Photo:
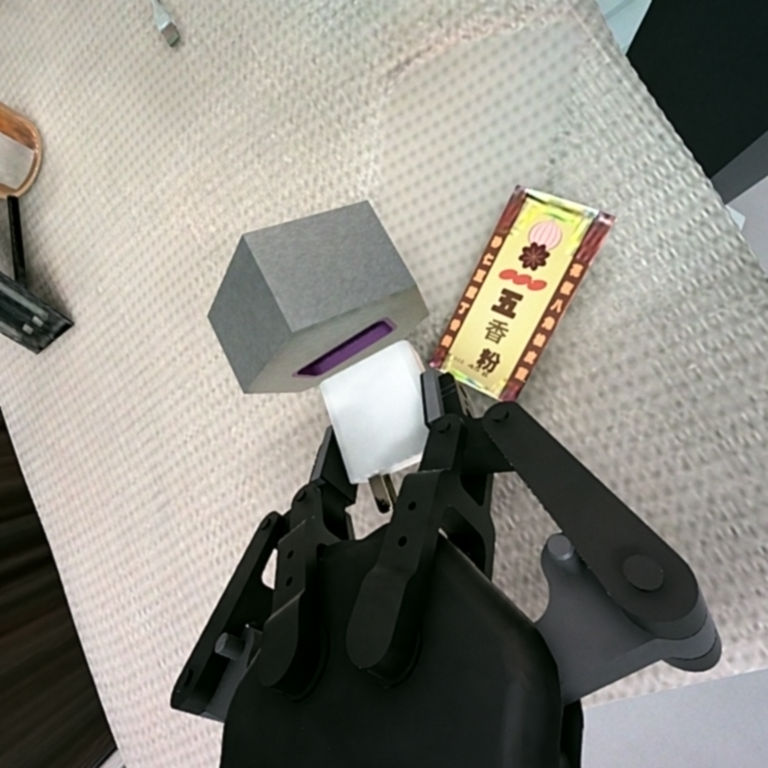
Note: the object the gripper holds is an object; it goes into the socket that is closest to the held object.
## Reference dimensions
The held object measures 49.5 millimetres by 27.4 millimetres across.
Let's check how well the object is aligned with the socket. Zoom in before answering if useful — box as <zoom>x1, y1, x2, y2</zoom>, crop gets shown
<zoom>220, 240, 450, 470</zoom>
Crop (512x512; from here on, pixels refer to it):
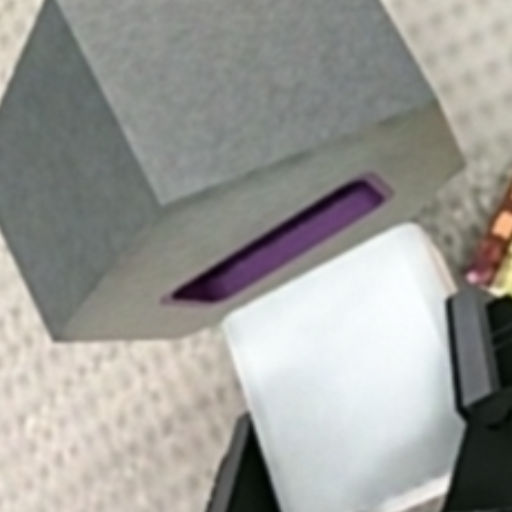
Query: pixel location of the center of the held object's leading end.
(334, 287)
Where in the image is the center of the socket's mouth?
(281, 246)
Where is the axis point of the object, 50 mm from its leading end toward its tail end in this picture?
(414, 494)
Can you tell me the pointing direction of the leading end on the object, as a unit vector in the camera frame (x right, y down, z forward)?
[-0.34, -0.87, 0.36]
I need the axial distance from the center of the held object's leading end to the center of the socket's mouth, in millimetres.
14.3 mm
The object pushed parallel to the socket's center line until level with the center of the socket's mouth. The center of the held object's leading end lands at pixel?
(305, 234)
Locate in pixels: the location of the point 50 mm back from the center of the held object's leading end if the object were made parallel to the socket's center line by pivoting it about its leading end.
(438, 483)
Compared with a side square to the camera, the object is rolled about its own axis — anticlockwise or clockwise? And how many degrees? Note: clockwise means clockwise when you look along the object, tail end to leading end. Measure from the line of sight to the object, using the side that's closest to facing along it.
Anticlockwise, 14.4°
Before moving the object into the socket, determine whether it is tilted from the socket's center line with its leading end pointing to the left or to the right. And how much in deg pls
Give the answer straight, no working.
Right, 6.7°
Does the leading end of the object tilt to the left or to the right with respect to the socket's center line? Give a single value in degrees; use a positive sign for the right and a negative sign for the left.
6.7
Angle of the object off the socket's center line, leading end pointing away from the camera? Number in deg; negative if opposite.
13.7
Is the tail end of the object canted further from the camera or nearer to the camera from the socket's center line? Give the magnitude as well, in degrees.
Nearer, 13.7°
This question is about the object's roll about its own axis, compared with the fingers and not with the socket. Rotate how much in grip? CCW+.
+9.9°
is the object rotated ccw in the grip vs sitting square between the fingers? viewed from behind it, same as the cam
no
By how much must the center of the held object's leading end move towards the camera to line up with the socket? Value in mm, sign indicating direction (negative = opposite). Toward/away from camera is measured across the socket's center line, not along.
0.4
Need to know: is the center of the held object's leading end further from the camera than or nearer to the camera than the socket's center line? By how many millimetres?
Further, 0.4 mm
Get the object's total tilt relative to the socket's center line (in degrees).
15.2°
